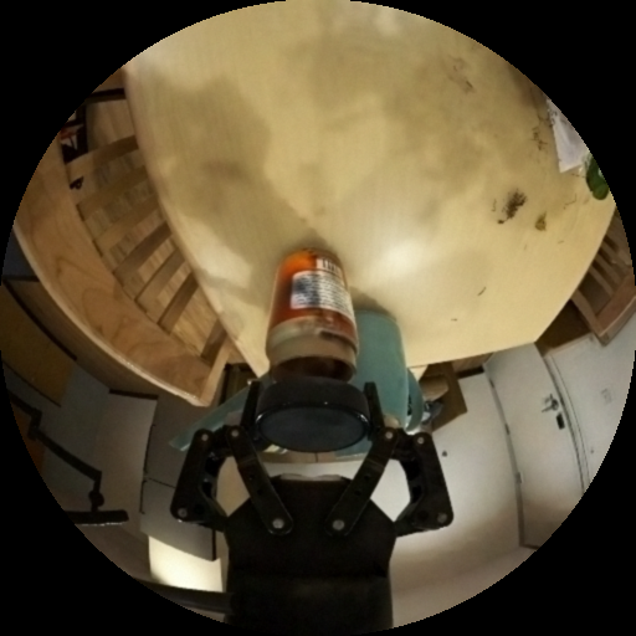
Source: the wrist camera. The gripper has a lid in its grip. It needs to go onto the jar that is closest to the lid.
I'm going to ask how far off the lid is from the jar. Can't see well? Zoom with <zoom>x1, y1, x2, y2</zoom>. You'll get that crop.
<zoom>200, 310, 400, 510</zoom>
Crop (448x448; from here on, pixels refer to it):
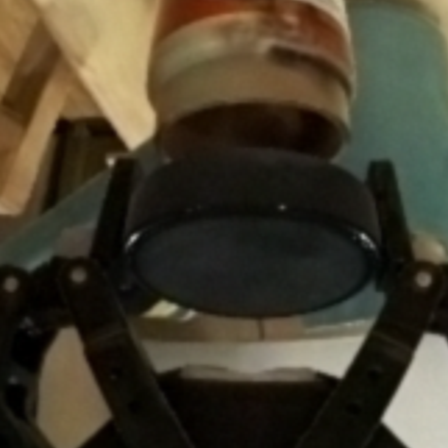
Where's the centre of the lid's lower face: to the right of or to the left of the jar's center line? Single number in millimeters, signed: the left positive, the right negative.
+0.4
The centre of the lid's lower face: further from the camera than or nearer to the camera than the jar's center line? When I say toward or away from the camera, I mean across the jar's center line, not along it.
nearer
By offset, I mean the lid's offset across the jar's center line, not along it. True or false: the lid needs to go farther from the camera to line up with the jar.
True
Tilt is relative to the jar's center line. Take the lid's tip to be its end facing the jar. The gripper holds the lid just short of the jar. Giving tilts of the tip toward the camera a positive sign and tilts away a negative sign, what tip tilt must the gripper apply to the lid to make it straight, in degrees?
+15°
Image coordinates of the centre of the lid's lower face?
(252, 225)
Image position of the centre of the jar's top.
(252, 149)
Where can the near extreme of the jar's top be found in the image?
(251, 97)
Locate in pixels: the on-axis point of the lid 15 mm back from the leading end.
(251, 268)
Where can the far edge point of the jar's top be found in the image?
(252, 185)
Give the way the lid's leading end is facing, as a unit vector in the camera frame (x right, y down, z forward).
[0.00, -0.56, 0.83]
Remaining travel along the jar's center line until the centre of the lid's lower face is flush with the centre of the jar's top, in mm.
28.0 mm
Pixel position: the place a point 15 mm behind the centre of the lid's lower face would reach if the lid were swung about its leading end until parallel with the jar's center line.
(253, 272)
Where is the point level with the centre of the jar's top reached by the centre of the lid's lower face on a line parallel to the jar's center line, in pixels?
(250, 143)
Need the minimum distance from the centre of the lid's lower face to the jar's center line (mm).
4.4 mm
